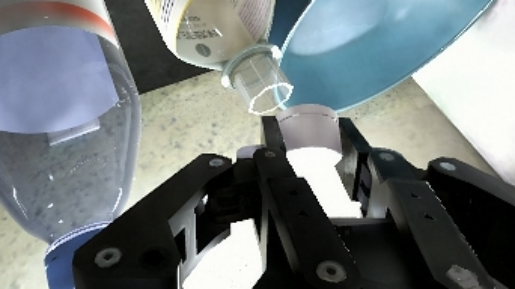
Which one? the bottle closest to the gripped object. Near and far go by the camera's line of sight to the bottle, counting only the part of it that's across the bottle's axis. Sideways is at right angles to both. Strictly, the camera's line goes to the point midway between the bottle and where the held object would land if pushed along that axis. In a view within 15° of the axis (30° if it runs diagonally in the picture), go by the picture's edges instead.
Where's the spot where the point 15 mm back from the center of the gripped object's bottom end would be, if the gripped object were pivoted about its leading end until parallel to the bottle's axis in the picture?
(322, 147)
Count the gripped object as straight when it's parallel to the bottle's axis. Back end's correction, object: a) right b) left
a
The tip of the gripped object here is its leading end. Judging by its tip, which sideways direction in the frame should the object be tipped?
Left
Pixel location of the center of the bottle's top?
(270, 99)
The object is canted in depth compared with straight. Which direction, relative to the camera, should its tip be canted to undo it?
Toward the camera
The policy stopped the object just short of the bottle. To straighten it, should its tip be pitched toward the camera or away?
Its tip should be pitched toward the camera.
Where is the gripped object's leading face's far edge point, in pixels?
(311, 134)
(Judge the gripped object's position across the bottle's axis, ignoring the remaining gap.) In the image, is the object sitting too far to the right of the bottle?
Yes
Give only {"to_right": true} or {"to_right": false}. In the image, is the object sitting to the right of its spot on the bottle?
{"to_right": true}
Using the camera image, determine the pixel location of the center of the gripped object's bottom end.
(305, 120)
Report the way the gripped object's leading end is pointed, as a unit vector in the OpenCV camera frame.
[0.01, -0.84, 0.54]
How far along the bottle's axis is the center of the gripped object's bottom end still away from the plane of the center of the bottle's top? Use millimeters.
15.5 mm
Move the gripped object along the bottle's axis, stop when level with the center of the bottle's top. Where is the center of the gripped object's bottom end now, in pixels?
(289, 95)
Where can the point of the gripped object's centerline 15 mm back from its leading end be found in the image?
(308, 149)
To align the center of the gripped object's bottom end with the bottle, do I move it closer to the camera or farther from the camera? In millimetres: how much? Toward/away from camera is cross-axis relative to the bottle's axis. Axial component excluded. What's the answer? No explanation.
Closer, 6.6 mm
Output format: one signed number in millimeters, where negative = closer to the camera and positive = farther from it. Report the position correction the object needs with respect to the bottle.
-6.6
